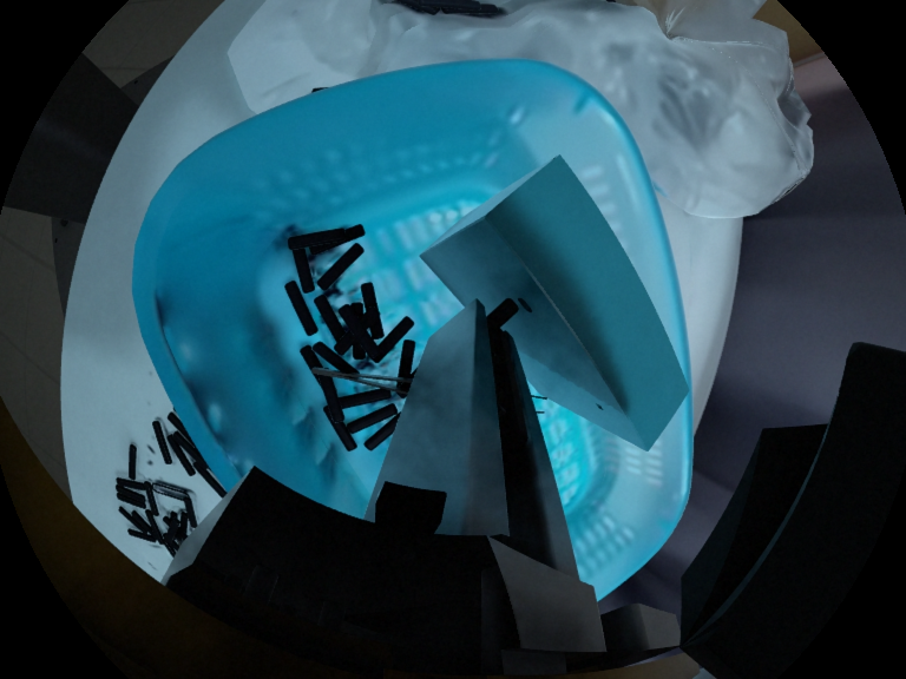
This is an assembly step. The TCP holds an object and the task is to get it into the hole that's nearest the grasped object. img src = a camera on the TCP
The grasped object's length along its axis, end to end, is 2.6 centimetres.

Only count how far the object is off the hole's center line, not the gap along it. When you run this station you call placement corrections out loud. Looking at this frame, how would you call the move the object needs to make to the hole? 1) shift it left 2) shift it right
2

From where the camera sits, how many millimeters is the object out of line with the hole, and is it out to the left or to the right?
2.8 mm, to the left

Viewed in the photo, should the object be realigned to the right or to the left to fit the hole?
Right

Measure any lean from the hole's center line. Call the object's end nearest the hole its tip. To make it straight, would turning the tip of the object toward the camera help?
No

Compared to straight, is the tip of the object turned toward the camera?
Yes

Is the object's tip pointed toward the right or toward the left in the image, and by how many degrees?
Toward the right, 4°
